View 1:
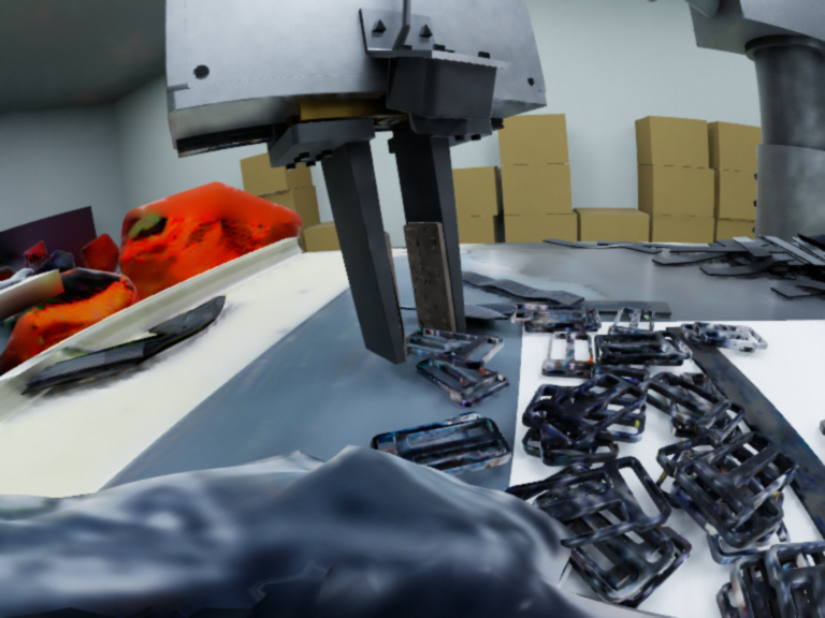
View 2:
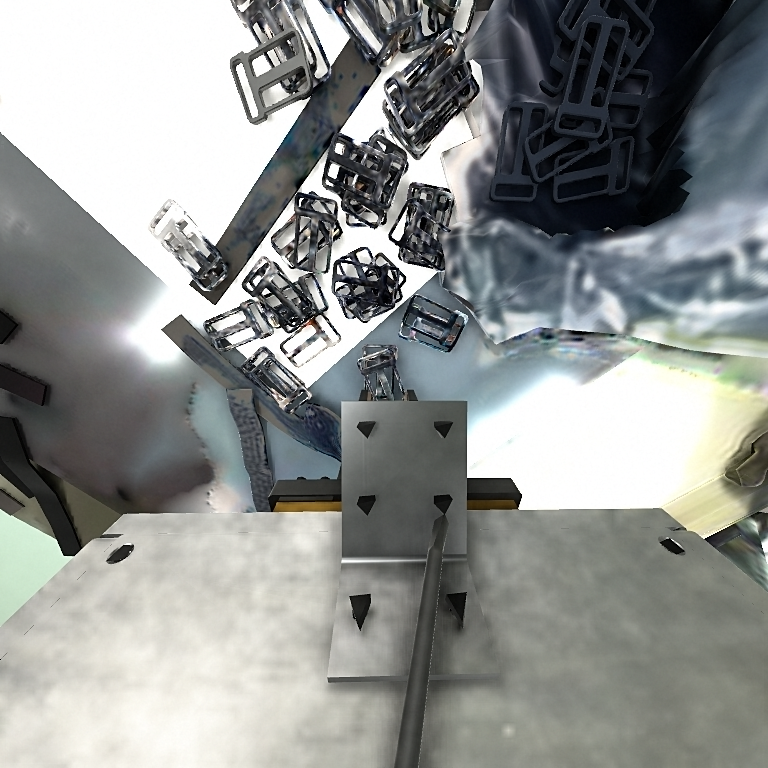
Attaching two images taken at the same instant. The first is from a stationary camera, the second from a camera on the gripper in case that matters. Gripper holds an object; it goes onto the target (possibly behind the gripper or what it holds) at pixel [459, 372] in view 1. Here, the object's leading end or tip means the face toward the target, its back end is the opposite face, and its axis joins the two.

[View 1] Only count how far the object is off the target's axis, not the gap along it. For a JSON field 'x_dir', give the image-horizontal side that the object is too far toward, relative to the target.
left

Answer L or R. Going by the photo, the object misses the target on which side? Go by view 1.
L
